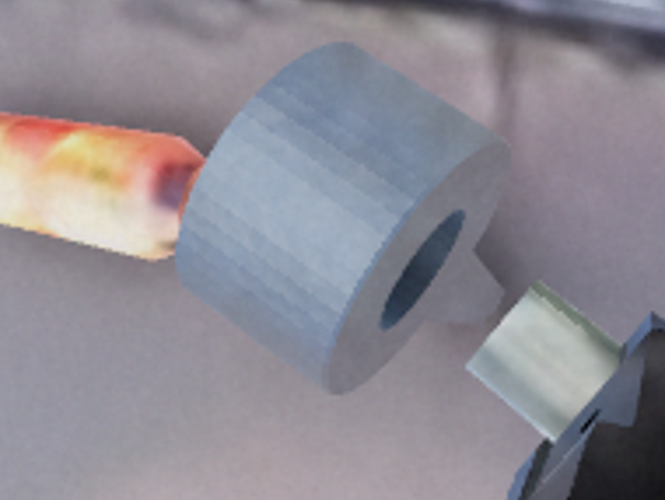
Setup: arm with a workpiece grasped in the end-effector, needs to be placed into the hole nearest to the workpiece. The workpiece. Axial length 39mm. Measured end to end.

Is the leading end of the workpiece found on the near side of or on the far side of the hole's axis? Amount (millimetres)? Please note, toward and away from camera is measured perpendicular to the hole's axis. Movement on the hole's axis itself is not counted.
near side, 1.8 mm
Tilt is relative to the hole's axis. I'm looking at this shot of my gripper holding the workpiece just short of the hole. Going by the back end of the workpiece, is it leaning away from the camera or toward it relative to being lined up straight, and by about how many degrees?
Away from the camera, 8.2°
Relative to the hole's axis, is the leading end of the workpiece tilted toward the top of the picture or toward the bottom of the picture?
up
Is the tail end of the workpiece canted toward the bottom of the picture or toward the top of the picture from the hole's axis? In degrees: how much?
down, 5.2°
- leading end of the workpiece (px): (501, 322)
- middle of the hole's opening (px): (422, 270)
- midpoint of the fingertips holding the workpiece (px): (642, 448)
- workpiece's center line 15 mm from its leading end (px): (582, 390)
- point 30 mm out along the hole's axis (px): (593, 388)
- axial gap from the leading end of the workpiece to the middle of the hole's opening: 14.2 mm
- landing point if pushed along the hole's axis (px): (421, 267)
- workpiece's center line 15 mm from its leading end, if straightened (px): (589, 383)
